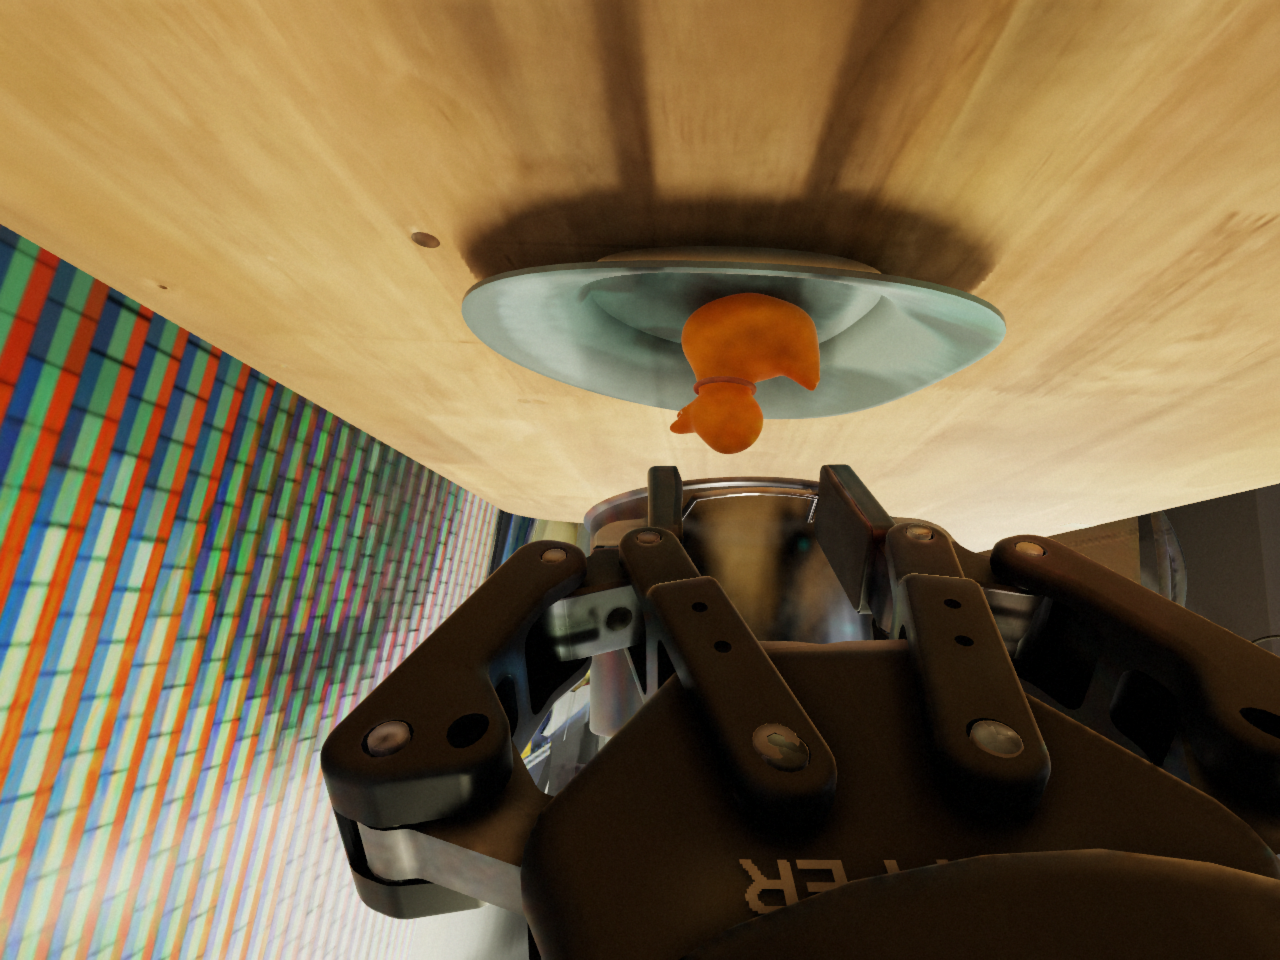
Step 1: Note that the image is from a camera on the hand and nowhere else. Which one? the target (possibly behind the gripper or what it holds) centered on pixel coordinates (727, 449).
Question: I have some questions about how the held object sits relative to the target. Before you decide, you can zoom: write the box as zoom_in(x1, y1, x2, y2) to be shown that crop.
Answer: zoom_in(480, 320, 890, 730)
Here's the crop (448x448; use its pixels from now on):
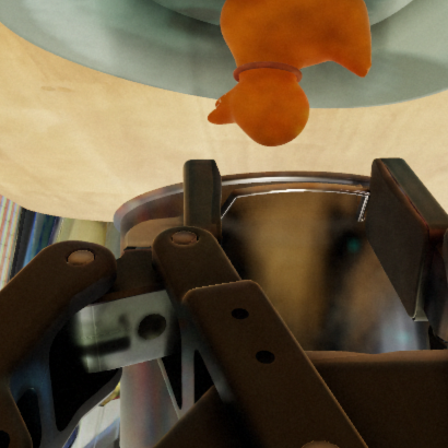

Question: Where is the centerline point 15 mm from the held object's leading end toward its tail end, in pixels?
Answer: (267, 264)

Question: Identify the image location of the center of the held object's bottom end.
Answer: (265, 216)

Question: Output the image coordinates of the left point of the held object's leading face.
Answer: (114, 223)

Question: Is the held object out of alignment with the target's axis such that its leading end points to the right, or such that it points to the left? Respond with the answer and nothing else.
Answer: Left

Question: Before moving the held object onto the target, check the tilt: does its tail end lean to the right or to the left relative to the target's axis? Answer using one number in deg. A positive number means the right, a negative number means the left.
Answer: +7

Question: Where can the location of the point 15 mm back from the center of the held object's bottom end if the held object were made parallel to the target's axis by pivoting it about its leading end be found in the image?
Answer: (262, 264)

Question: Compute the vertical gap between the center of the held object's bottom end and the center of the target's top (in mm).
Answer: 23

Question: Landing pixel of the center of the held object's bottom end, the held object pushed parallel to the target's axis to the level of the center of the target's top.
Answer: (269, 146)

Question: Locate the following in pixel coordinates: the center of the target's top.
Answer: (270, 141)

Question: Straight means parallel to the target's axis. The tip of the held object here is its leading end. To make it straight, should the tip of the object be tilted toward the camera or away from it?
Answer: The tip should be tilted 6° toward the camera.

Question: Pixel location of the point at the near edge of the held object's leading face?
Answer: (266, 169)

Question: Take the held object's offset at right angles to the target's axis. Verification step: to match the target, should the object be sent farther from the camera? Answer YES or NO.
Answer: NO

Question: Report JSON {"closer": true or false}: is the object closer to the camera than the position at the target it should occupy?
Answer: {"closer": false}

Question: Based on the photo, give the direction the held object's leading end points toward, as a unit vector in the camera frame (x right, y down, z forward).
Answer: [-0.02, -0.95, 0.31]

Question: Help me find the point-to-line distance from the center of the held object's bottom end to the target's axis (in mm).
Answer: 6

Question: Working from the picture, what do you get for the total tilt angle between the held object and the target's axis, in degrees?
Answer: 9
